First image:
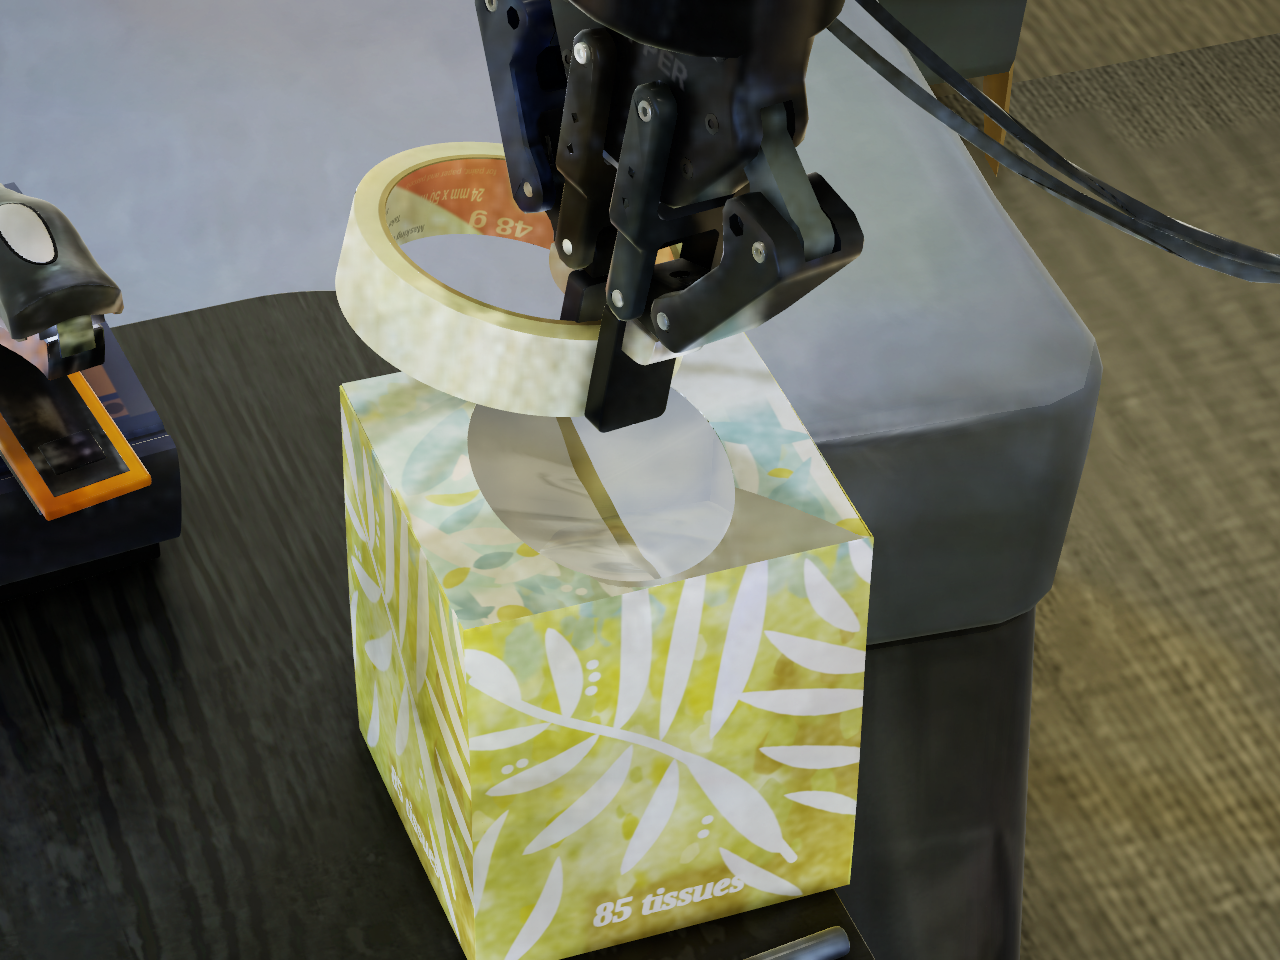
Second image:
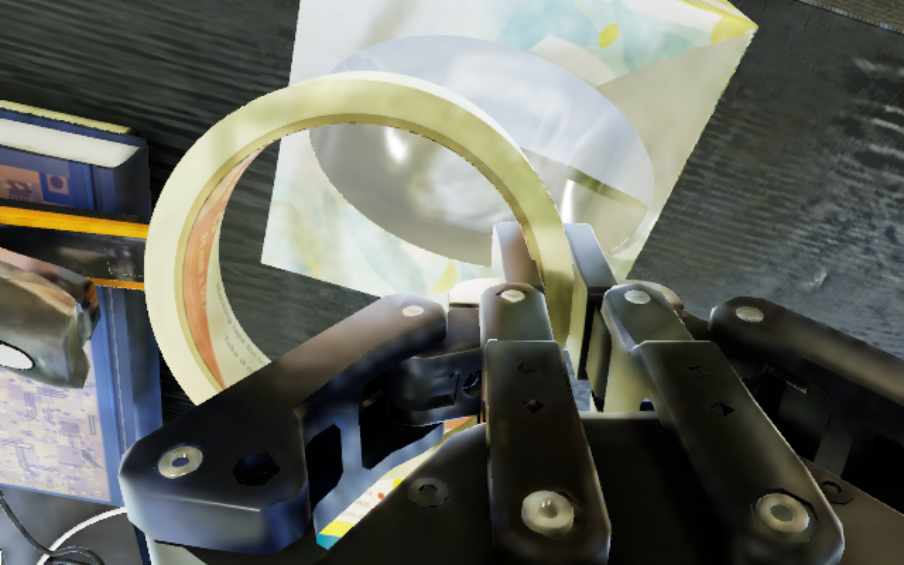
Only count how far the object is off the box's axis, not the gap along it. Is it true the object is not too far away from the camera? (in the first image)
No
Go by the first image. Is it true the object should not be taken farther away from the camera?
Yes
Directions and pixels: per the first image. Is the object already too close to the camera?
No
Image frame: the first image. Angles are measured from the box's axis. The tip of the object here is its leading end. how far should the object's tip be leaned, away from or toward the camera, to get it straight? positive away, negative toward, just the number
+4°
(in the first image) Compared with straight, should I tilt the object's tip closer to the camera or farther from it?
Farther from the camera.
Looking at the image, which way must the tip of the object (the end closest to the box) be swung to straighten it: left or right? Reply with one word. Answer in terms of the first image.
right
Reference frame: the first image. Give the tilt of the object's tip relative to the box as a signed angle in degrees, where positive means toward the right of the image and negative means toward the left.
-14°
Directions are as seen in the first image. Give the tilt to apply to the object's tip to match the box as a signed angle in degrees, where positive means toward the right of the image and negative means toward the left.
+14°
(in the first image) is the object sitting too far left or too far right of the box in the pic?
too far left
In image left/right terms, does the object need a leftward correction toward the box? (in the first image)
No
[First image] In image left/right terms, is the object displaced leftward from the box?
Yes
